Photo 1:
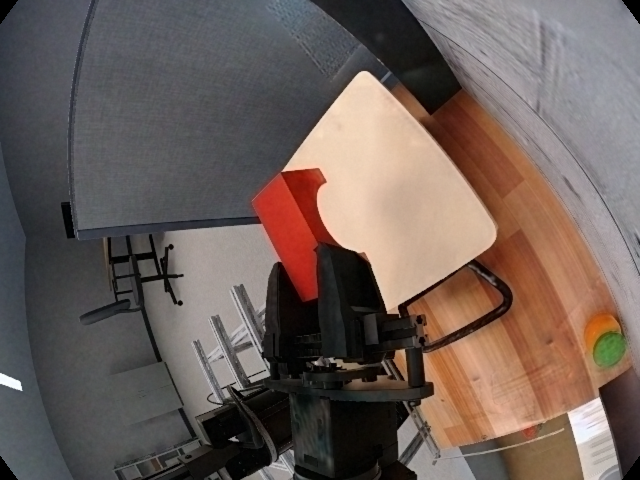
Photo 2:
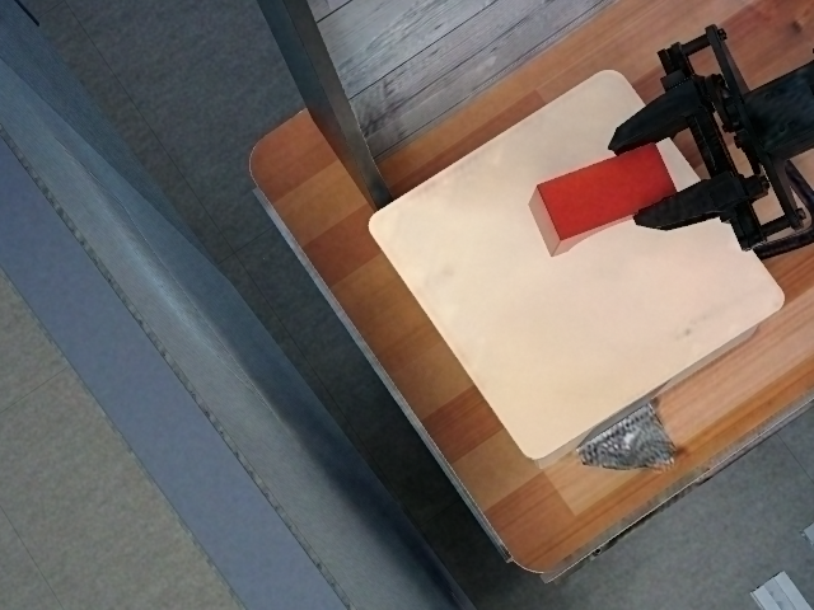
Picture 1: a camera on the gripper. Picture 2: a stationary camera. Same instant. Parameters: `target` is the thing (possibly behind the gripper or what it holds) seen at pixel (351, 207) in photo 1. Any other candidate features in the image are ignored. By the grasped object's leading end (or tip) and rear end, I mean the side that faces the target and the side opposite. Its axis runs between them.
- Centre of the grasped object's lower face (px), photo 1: (328, 226)
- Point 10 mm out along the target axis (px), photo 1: (342, 207)
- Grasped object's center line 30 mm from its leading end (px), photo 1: (291, 241)
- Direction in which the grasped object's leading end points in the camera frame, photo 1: [0.60, -0.27, 0.75]
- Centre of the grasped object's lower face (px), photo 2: (596, 209)
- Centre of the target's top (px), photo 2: (572, 260)
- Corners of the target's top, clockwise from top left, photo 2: (361, 220), (619, 56), (791, 302), (523, 472)
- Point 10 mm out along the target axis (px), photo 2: (572, 256)
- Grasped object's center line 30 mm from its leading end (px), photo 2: (609, 190)
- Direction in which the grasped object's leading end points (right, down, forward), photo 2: [-0.08, 0.24, 0.97]
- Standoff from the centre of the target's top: 45 mm
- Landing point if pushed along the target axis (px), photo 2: (595, 231)
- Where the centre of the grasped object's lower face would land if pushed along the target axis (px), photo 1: (369, 223)
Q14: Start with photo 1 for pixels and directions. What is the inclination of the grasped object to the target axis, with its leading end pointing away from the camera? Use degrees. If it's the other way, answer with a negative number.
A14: +4
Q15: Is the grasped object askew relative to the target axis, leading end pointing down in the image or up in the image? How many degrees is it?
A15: Up, 10°
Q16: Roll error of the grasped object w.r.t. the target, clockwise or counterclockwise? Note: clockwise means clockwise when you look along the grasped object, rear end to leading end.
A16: Clockwise
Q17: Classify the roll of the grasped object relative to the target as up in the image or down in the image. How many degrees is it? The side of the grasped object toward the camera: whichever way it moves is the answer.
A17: Down, 10°
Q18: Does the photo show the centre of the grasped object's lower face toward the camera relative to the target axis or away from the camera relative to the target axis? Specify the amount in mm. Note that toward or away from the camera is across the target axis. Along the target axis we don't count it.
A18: Toward, 15 mm
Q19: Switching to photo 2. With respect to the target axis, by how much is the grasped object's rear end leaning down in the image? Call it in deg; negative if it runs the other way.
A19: -3
